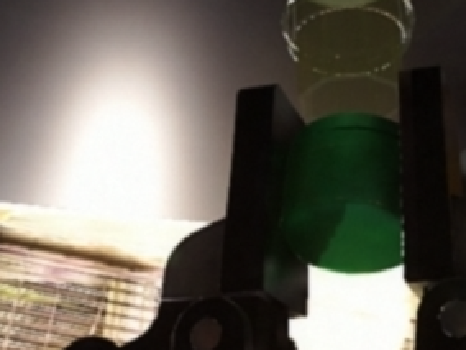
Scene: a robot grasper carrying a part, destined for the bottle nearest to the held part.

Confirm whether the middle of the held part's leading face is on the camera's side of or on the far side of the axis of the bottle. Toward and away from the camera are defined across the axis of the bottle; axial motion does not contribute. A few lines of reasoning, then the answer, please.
Leading end at (356, 156), bottle at (352, 102)
Gap along the axis ≈ 8.0 mm
Pushed straight on, it lands at (354, 119)
Its miss has a component of 16.9 px away from the camera
Scale that way ≈ 2.6 px/mm
Offset = 16.9 / 2.6 = 6.5 mm
=> Far side
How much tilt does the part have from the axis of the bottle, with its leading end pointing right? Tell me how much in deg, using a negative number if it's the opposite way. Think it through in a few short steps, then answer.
Leading end at (356, 156)
10 mm back along its center line: (353, 200)
If it were straight, that would be at (359, 206)
The difference has a component of 5.7 px left
At about 5.56 px/mm, that's 5.7 / 5.56 = 1.0 mm
Its tail end leans asin(1.0 / 10) = 6° that way, so its leading end points right
=> 6
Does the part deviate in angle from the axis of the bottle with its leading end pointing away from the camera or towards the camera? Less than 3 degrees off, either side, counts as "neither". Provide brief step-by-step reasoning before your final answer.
If it were straight, the part would be seen about 64° from end-on
It's seen about 51° from end-on
Its tail end leans 64 - 51 = 13° towards the camera, so its leading end points away from the camera
=> Away
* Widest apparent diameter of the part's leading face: 133 px
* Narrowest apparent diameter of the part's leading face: 83 px
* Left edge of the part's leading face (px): (290, 155)
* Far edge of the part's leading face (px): (357, 195)
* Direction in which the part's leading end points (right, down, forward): [0.05, -0.75, 0.65]
